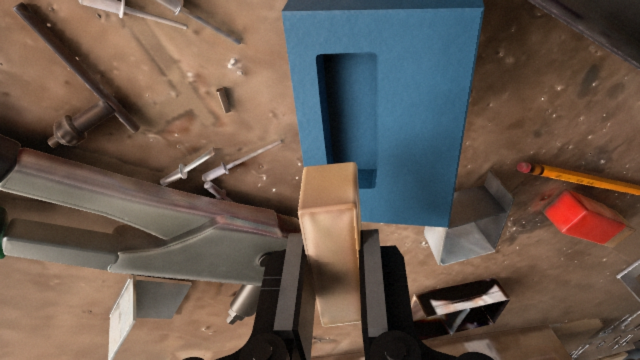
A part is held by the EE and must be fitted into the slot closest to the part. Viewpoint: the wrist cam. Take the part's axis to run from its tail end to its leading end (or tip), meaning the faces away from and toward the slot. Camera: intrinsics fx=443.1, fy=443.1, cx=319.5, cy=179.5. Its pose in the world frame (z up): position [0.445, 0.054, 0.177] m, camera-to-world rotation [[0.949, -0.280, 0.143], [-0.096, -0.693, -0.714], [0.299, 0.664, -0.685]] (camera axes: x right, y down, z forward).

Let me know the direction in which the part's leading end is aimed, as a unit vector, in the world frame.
[0.34, -0.13, -0.93]
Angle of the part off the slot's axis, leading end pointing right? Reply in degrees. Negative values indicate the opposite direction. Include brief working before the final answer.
Leading end at (338, 229)
20 mm back along its center line: (336, 274)
If it were straight, that would be at (329, 276)
The difference has a component of 7.0 px right
At about 3.15 px/mm, that's 7.0 / 3.15 = 2.2 mm
Its tail end leans asin(2.2 / 20) = 6° that way, so its leading end points left
Answer: -6
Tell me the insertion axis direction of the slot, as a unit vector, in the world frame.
[0.45, -0.07, -0.89]
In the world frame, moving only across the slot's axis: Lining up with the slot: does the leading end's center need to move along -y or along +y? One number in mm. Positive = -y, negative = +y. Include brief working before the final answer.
Move right ≈ -3.1 mm, along [0.87, -0.19, 0.46]
Move to the far side ≈ -18.6 mm, along [-0.20, -0.98, -0.03]
y: -3.1 × -0.19 + -18.6 × -0.98 = 18.8 mm
Answer: -18.8
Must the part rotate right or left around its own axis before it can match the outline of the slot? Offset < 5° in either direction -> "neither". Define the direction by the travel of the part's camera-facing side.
neither
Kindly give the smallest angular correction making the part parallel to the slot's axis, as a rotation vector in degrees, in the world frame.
[3, -7, 2]
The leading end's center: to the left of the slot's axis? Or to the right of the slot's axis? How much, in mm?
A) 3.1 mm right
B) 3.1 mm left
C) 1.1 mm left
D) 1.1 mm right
A
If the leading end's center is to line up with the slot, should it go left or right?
left
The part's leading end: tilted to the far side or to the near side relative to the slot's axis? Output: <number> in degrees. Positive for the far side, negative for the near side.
5
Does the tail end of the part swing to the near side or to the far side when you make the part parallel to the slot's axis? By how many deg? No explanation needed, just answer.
far side, 5°
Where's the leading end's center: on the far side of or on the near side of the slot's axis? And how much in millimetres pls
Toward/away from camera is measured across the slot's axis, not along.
far side, 18.6 mm
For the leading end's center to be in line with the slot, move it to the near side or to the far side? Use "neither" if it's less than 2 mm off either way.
near side
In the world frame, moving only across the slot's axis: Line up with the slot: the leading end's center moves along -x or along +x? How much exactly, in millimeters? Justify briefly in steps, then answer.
Move right ≈ -3.1 mm, along [0.87, -0.19, 0.46]
Move to the far side ≈ -18.6 mm, along [-0.20, -0.98, -0.03]
x: -3.1 × 0.87 + -18.6 × -0.2 = 1.0 mm
Answer: +x, 1.0 mm
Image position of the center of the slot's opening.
(349, 129)
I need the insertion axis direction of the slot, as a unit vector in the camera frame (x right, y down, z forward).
[0.17, -0.67, 0.72]
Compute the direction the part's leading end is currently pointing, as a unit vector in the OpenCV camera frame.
[0.05, -0.62, 0.78]
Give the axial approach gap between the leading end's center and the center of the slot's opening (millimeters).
33.8 mm
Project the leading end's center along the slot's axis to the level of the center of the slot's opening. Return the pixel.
(350, 167)
